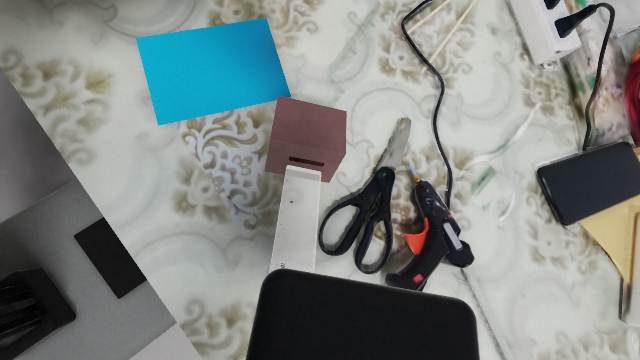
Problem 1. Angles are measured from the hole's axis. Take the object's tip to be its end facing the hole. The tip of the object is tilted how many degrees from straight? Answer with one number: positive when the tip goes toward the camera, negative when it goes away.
-5.4°

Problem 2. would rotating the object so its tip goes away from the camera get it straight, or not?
no

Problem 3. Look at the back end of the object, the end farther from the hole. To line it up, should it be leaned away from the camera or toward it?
Away

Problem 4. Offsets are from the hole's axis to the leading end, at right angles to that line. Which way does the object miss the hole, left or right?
left

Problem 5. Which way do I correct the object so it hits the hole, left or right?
right

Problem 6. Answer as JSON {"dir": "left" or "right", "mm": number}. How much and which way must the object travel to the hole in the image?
{"dir": "right", "mm": 1.6}
